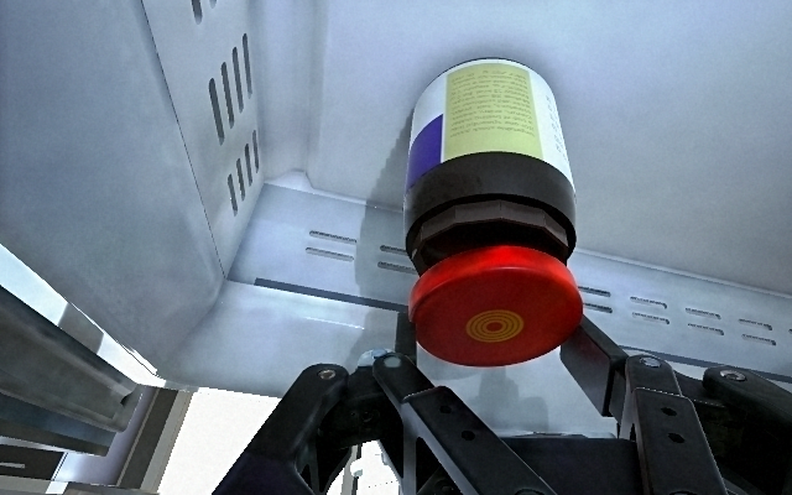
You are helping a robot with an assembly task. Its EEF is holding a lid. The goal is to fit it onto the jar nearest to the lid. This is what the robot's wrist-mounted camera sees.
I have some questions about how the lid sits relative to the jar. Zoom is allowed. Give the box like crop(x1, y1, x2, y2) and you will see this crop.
crop(370, 170, 640, 440)
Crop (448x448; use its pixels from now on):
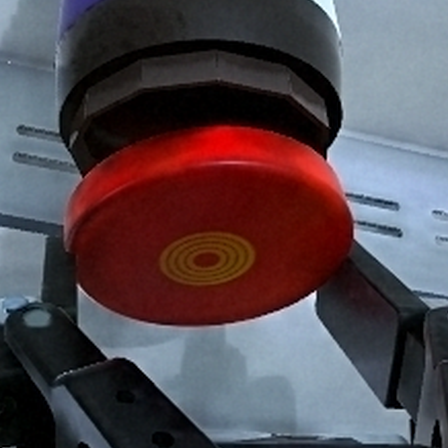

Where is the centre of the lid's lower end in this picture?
[199, 221]

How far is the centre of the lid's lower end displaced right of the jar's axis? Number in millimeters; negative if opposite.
0

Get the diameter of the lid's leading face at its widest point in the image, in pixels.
279 px

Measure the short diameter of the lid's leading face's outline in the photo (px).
166 px

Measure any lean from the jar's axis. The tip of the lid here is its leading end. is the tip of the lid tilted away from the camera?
yes

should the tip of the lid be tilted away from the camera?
no

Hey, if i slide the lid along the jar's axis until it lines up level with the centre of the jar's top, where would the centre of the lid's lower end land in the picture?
[197, 188]

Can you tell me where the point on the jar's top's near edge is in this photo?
[192, 80]

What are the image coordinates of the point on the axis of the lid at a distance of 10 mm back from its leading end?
[205, 256]

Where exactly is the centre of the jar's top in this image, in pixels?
[195, 159]

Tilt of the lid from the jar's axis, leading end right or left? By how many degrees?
left, 7 deg

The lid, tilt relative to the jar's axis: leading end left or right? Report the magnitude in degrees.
left, 7 deg

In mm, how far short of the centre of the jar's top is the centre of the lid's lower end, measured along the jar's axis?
9 mm

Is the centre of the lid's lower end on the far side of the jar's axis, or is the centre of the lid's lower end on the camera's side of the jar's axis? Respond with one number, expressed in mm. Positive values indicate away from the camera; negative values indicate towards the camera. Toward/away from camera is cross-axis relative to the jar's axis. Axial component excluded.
14

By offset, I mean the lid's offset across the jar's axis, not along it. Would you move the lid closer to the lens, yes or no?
Yes

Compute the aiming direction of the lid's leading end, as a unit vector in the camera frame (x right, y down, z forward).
[0.02, -0.70, 0.72]
